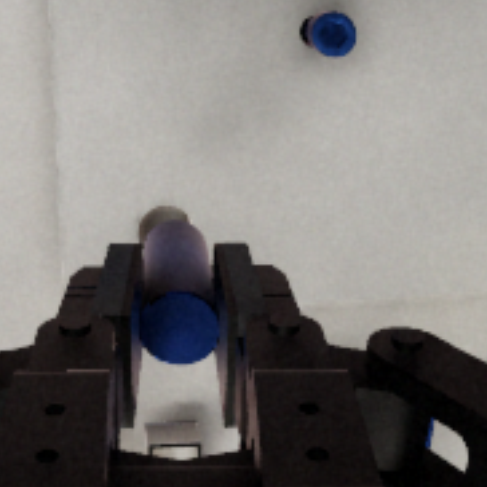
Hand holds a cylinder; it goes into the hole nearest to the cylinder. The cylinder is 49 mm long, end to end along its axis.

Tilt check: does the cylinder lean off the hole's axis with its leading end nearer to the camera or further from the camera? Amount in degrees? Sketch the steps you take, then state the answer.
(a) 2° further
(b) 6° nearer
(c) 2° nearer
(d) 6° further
Leading end at (175, 249)
30 mm back along its center line: (178, 292)
If it were straight, that would be at (189, 295)
The difference has a component of 5.2 px nearer to the camera
At about 4.32 px/mm, that's 5.2 / 4.32 = 1.2 mm
Its back end leans asin(1.2 / 30) = 2° that way, so its leading end points further from the camera
Final answer: a

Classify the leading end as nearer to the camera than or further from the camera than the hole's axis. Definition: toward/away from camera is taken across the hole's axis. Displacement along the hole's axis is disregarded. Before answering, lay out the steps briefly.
Leading end at (175, 249), hole at (165, 233)
Gap along the axis ≈ 32.6 mm
Pushed straight in, it lands at (164, 213)
Its miss has a component of 20.0 px nearer to the camera
Scale that way ≈ 3.26 px/mm
Offset = 20.0 / 3.26 = 6.1 mm
Final answer: nearer

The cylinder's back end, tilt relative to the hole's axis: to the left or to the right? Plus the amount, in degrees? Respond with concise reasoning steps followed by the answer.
Leading end at (175, 249)
30 mm back along its center line: (178, 292)
If it were straight, that would be at (189, 295)
The difference has a component of 9.8 px to the left
At about 4.71 px/mm, that's 9.8 / 4.71 = 2.1 mm
Its back end leans asin(2.1 / 30) = 4° that way, so its leading end points to the right
Final answer: left, 4°

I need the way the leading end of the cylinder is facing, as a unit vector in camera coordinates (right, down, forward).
[0.04, -0.31, 0.95]
